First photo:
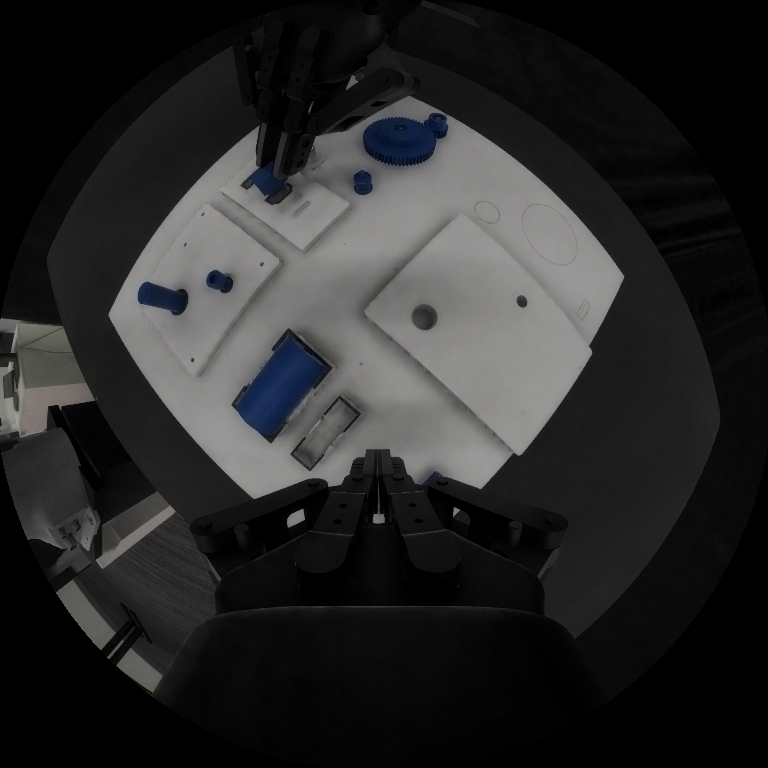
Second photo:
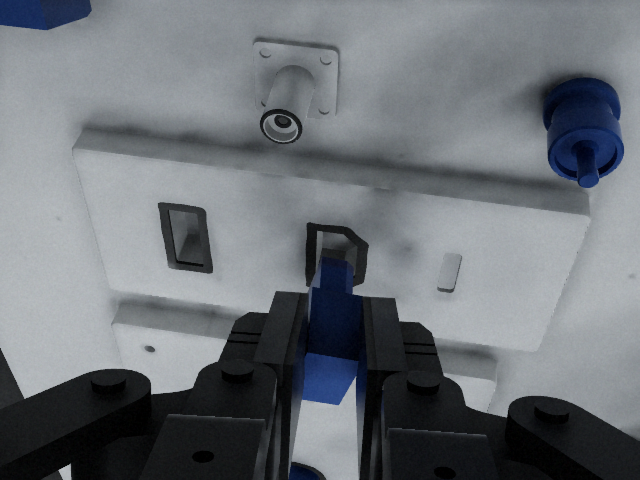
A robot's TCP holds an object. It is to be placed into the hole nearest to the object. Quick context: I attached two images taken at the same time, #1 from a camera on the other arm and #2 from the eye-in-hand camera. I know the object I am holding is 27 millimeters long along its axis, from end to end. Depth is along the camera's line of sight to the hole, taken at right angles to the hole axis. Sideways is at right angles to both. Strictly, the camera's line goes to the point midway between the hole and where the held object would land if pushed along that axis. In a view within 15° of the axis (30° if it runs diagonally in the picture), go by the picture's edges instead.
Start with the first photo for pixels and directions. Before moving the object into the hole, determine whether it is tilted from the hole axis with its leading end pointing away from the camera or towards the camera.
away
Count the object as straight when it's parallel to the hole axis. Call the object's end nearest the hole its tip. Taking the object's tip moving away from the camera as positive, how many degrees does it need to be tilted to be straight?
-7.3°
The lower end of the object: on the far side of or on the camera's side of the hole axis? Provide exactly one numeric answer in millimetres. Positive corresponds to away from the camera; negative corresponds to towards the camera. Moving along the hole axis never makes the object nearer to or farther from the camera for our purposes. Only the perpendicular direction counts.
0.4
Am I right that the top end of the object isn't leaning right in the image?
Yes
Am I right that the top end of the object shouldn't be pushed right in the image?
No
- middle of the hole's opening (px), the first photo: [279, 193]
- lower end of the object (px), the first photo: [277, 188]
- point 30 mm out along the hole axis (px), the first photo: [266, 171]
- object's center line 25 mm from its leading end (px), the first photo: [266, 173]
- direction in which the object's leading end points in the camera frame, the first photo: [-0.04, -0.20, 0.98]
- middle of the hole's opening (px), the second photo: [335, 259]
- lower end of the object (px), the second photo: [330, 279]
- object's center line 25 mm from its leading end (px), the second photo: [324, 373]
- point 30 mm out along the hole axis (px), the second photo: [315, 362]
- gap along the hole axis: 6.6 mm
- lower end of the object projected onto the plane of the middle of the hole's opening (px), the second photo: [334, 258]
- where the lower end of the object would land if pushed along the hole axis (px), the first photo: [279, 193]
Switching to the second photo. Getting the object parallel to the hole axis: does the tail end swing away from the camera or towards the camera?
towards
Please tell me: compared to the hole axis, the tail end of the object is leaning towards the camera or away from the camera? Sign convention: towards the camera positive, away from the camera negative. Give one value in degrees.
-4.6
